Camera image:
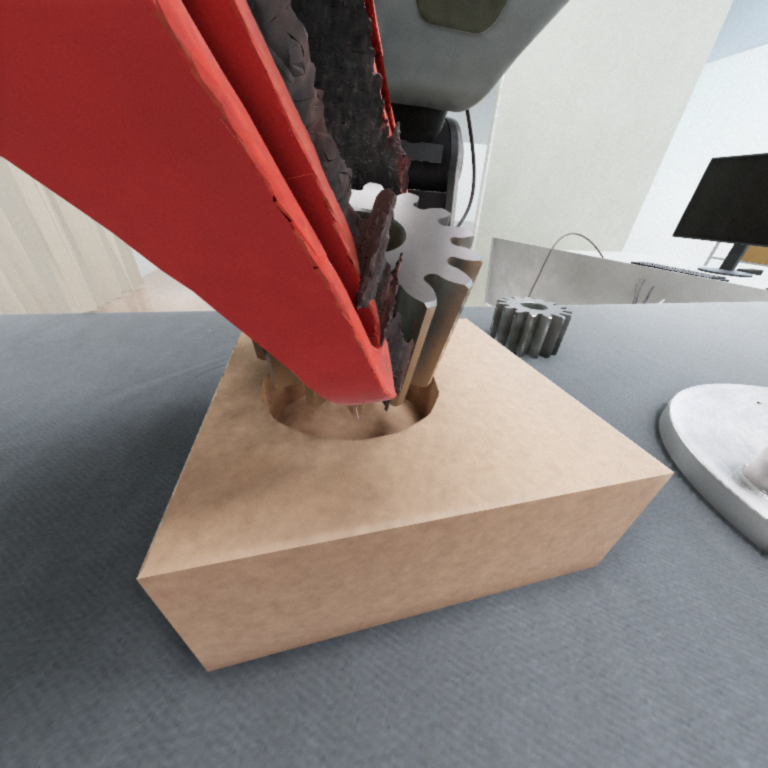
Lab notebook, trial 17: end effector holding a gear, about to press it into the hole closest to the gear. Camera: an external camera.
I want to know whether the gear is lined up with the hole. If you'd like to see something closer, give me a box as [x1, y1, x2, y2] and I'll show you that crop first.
[170, 200, 510, 540]
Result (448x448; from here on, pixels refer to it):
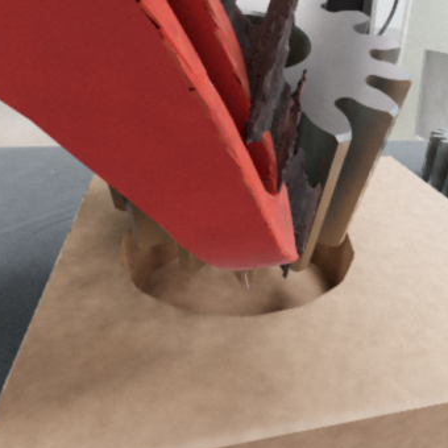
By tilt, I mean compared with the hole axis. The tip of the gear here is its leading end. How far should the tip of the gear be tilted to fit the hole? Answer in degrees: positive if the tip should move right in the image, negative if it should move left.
+3°
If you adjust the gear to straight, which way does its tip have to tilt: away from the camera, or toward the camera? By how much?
Toward the camera, 21 degrees
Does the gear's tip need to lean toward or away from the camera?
It needs to lean toward the camera.
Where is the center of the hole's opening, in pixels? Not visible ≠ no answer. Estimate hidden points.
(240, 238)
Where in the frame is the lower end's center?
(240, 180)
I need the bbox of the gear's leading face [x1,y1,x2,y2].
[113, 110, 356, 283]
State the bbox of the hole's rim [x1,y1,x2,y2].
[119, 191, 353, 316]
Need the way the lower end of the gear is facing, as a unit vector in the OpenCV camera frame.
[-0.14, 0.60, 0.79]
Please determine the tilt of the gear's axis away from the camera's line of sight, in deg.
46
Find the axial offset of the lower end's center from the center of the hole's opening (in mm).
12.2
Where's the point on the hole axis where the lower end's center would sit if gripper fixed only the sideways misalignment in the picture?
(240, 180)
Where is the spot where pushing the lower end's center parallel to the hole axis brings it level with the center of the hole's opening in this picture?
(240, 239)
